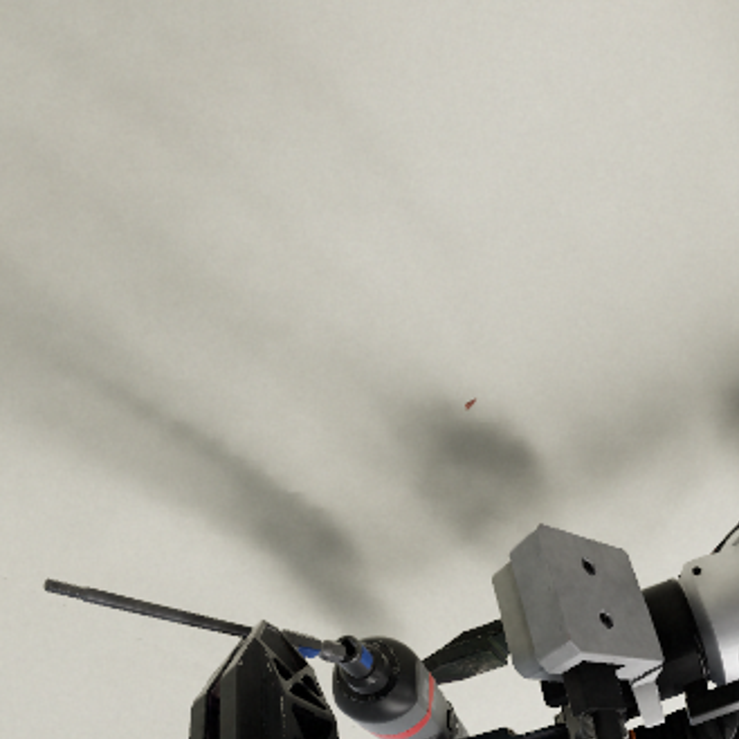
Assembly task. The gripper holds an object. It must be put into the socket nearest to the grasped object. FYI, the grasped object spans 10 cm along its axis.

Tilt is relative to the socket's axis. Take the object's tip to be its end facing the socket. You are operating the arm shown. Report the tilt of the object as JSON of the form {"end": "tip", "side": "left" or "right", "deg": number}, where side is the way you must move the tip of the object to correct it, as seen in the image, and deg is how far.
{"end": "tip", "side": "left", "deg": 20.2}
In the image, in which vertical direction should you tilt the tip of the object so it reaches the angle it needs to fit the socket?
Down
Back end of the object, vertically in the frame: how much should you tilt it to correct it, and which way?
7.3°, up
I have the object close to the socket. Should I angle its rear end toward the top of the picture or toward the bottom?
Top
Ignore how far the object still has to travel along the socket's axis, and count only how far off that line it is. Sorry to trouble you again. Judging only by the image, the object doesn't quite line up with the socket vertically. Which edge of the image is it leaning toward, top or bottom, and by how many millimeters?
Bottom, 2.5 mm
